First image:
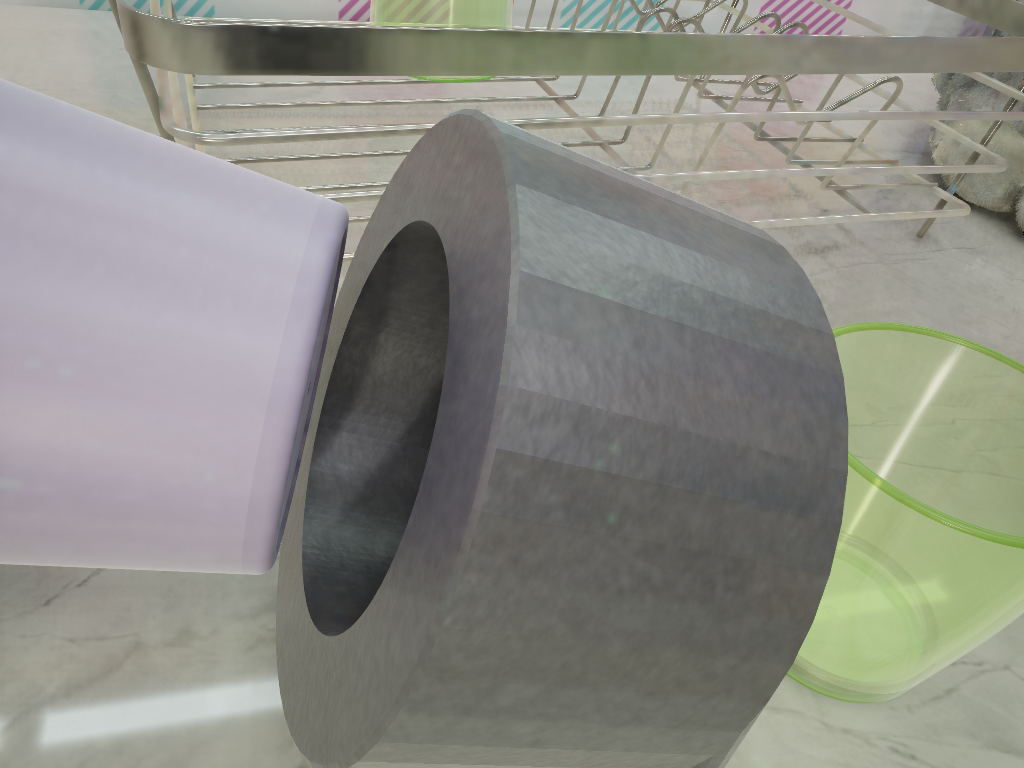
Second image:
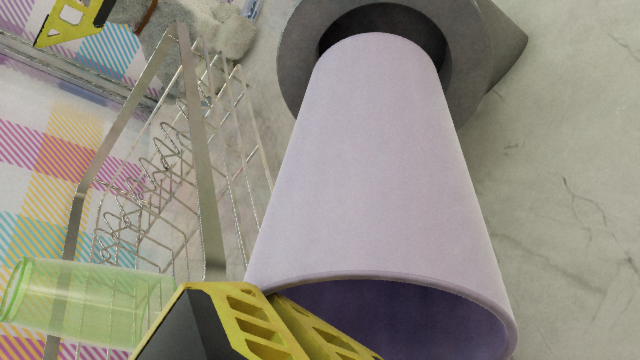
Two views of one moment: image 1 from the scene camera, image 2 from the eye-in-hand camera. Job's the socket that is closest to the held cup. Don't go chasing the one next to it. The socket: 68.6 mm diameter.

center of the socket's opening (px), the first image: (363, 420)
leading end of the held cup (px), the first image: (312, 388)
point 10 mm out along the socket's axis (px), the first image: (304, 407)
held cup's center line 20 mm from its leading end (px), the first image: (186, 363)
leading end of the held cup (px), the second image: (373, 86)
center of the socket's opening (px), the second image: (380, 73)
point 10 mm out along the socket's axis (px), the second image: (380, 81)
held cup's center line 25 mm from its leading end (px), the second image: (372, 120)
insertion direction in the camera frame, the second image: [0.11, -0.59, 0.80]
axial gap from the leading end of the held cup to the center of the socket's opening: 8.8 mm
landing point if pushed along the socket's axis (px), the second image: (373, 78)
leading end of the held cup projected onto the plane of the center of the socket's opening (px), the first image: (363, 400)

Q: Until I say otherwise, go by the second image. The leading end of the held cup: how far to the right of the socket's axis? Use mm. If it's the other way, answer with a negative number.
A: -3.4

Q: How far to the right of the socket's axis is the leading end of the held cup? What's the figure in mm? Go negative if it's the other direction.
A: -3.4

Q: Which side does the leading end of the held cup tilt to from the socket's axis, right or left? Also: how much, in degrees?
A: 1° left

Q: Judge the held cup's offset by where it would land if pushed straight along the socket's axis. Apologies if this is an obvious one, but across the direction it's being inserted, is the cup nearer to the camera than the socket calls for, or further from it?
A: further

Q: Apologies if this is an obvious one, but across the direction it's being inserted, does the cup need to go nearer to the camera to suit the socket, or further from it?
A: nearer

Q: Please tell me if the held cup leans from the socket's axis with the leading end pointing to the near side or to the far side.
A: near side
